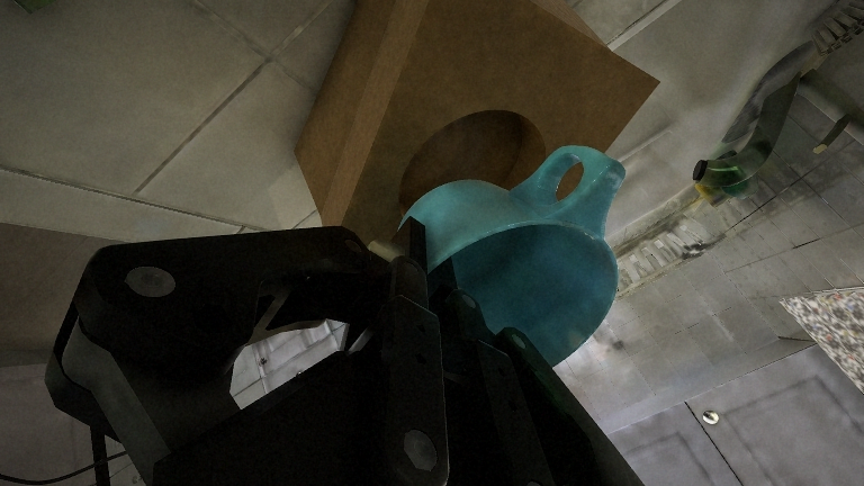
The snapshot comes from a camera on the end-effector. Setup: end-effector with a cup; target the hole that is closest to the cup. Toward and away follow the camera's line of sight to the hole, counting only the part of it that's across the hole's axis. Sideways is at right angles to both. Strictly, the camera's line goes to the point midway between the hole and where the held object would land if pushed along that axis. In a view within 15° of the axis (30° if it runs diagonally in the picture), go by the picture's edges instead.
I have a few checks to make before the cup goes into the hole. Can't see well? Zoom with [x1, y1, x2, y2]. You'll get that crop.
[240, 56, 670, 486]
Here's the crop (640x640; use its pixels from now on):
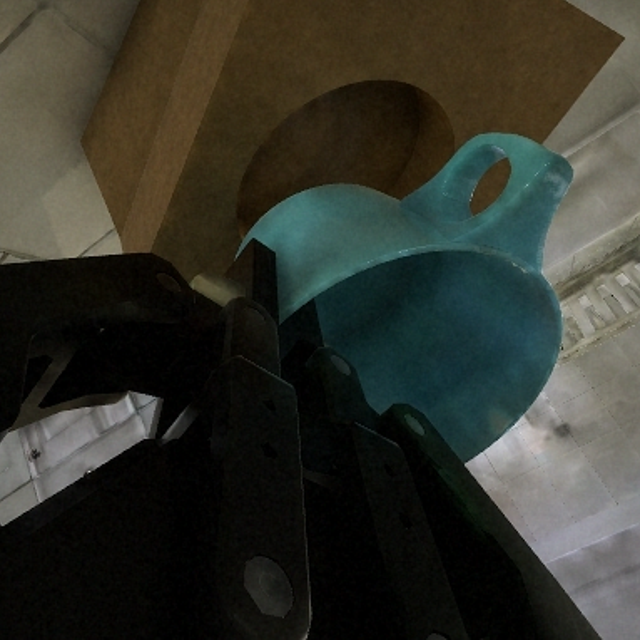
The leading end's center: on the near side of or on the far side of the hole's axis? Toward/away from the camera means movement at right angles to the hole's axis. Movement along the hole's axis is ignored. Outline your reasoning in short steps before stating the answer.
Leading end at x=323, y=266, hole at x=349, y=192
Gap along the axis ≈ 9.2 mm
Pushed straight in, it lands at x=314, y=249
Its miss has a component of 29.9 px to the far side
Scale that way ≈ 1.96 px/mm
Offset = 29.9 / 1.96 = 15.3 mm
So: Far side
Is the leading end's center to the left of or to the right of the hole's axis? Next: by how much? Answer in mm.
Left, 20.8 mm
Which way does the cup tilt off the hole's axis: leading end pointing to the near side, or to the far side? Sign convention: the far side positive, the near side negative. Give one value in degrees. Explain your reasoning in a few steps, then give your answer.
If it were straight, the cup would be seen about 49° from end-on
It's seen about 40° from end-on
Its back end leans 49 - 40 = 9° to the near side, so its leading end points to the far side
So: 9
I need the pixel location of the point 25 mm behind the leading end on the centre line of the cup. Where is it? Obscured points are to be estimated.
x=347, y=310
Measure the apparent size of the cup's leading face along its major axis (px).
188 px
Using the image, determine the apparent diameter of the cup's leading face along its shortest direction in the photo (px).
143 px
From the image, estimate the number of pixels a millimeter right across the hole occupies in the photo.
2.9
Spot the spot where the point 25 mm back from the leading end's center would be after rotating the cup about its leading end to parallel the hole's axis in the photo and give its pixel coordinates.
x=351, y=316
